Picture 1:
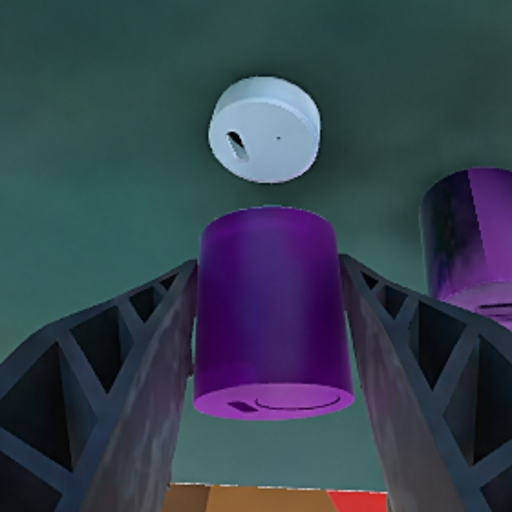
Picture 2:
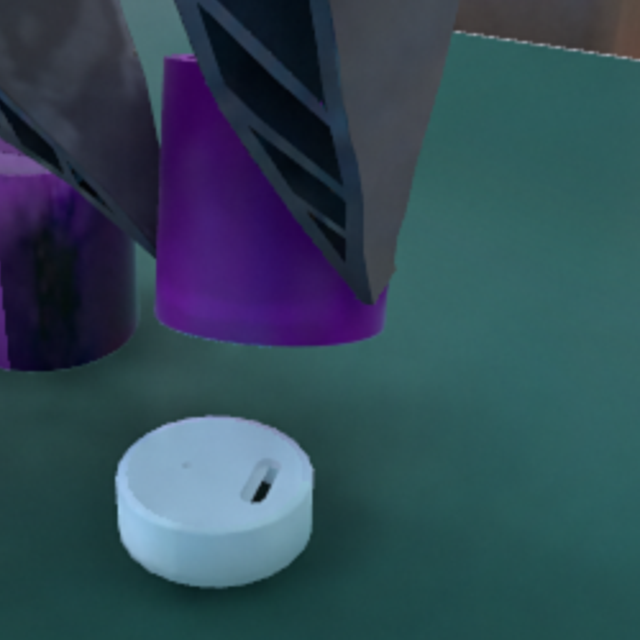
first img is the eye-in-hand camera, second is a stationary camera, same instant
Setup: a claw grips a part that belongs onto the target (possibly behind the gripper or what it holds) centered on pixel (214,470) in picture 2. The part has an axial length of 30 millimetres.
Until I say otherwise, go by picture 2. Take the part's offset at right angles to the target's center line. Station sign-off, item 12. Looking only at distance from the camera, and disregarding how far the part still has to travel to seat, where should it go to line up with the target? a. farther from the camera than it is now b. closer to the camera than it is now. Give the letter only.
b
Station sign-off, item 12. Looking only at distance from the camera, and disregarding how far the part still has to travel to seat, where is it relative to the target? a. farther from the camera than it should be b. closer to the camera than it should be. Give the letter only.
a
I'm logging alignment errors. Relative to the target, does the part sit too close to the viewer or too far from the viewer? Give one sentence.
It sits too far from the viewer.
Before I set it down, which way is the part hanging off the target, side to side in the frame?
Right
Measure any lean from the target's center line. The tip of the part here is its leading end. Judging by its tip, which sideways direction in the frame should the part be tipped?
Right
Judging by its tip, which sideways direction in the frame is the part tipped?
Left
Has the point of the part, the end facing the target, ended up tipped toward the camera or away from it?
Toward the camera
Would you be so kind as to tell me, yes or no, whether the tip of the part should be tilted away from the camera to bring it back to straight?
Yes
